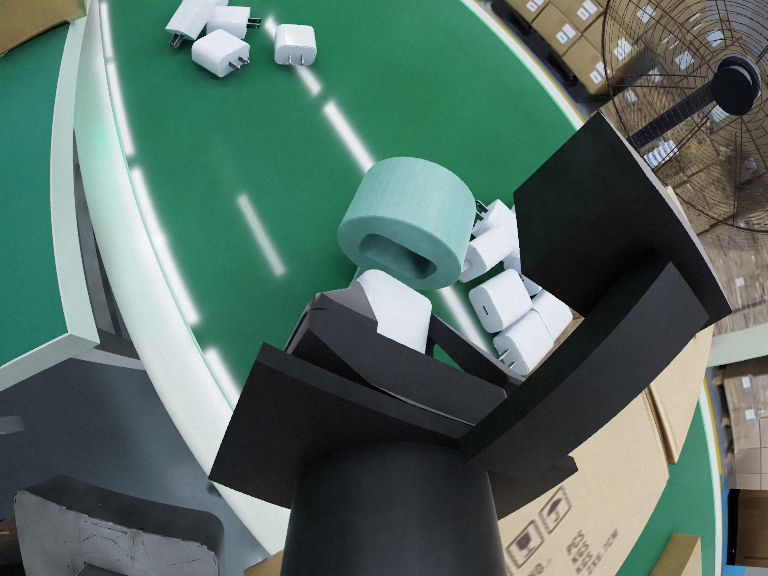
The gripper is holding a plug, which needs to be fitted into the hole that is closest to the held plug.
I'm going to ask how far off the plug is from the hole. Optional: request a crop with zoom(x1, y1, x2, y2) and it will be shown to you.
zoom(290, 180, 460, 350)
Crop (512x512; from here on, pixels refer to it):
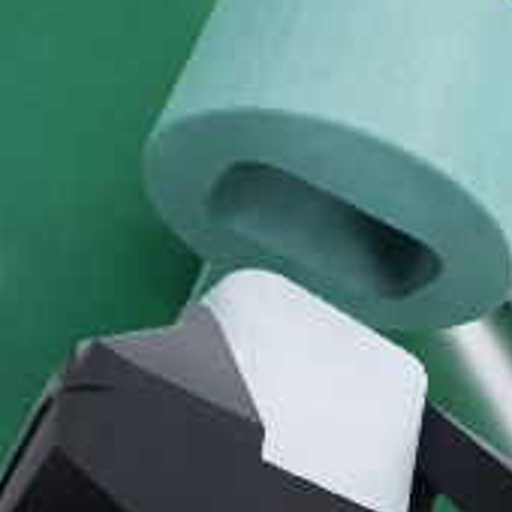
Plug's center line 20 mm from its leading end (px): (284, 442)
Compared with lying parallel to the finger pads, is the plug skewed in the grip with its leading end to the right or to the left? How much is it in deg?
0 degrees
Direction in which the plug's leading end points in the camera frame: [0.20, -0.75, 0.63]
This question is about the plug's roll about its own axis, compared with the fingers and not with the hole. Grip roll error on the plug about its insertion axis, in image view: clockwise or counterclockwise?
clockwise
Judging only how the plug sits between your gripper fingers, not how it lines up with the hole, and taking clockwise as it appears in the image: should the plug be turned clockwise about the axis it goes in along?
No
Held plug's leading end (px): (306, 349)
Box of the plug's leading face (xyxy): [186, 266, 425, 420]
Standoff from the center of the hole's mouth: 22 mm
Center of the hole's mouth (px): (322, 235)
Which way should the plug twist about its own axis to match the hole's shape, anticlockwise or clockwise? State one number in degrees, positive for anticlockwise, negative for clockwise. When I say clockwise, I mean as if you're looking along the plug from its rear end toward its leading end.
+7
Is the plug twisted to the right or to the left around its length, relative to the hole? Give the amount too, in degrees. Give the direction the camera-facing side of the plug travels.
Right, 7 degrees
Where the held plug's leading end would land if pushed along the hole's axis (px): (343, 247)
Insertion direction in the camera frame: [0.32, -0.87, 0.38]
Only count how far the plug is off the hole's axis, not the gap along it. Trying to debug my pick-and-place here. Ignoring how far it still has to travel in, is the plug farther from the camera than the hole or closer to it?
Farther
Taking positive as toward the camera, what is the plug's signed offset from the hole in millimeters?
-2 mm
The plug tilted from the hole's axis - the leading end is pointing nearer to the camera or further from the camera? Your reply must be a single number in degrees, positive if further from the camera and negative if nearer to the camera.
+16
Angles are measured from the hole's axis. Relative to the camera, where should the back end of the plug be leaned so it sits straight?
Away from the camera
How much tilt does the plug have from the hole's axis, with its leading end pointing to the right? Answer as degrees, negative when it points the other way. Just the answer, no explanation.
-5
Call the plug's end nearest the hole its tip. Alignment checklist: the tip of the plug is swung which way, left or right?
left
